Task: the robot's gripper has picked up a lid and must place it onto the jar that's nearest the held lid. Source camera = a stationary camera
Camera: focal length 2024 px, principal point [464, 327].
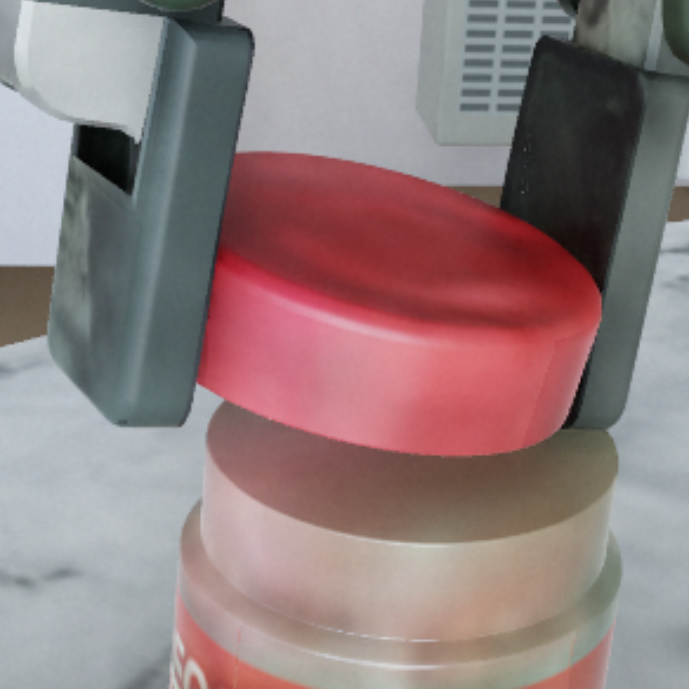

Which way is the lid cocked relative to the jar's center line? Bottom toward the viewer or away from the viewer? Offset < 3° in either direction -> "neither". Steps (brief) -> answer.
If it were straight, the lid would be seen about 65° from end-on
It's seen about 67° from end-on
Its top leans 67 - 65 = 2° away from the viewer, so its bottom points toward the viewer
So: neither
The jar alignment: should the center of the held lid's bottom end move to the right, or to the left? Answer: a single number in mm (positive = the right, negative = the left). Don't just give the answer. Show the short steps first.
Bottom at [352, 347], jar at [413, 437]
Gap along the axis ≈ 9.0 mm
Pushed straight on, it lands at [346, 428]
Its miss has a component of 67.4 px to the left
Scale that way ≈ 9.97 px/mm
Offset = 67.4 / 9.97 = 6.8 mm
So: +6.8
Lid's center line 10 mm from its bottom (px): [377, 256]
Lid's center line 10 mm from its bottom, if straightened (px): [358, 254]
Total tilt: 11°
